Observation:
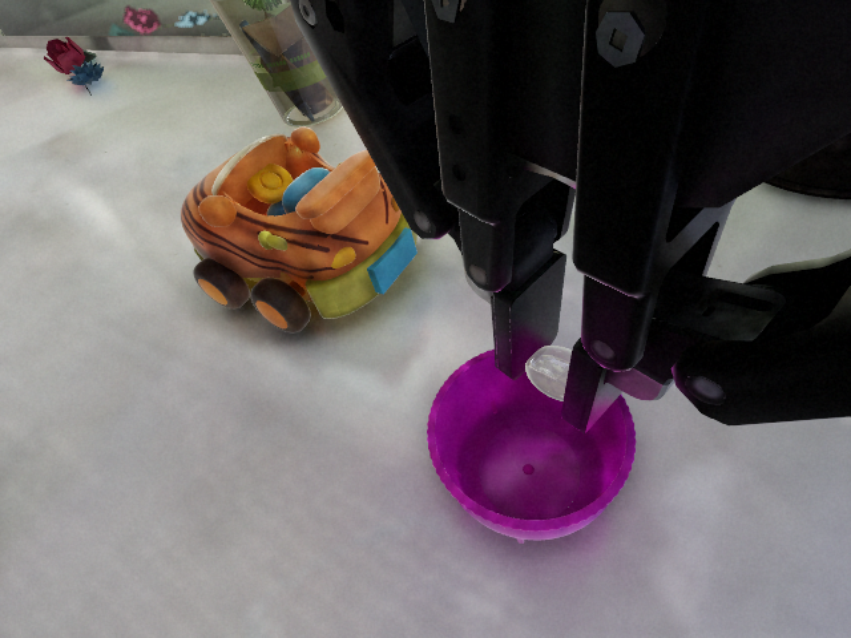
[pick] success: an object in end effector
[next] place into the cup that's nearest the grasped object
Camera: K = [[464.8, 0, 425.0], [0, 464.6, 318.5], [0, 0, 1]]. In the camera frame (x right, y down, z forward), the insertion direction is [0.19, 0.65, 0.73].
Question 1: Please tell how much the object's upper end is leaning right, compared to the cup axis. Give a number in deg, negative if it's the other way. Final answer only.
+16

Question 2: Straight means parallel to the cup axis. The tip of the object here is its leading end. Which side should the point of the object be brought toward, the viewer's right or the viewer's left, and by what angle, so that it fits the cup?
The viewer's right, 16°

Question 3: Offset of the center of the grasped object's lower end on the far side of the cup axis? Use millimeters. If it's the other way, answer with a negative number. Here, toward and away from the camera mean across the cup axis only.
+12.2

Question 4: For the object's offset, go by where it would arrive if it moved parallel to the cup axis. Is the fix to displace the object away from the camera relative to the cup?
No

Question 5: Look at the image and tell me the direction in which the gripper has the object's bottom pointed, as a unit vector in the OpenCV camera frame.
[-0.13, 0.80, 0.59]

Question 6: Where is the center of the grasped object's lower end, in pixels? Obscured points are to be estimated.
(558, 379)

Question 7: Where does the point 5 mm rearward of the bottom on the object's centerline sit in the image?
(564, 366)

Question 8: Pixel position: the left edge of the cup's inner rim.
(434, 418)

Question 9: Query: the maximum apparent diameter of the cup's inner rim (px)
193

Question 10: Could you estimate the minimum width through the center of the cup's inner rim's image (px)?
170

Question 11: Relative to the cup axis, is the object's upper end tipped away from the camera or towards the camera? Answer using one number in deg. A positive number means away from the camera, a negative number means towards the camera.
+15

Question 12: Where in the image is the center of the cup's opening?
(525, 422)

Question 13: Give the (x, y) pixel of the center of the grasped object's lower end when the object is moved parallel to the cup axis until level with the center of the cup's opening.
(558, 388)
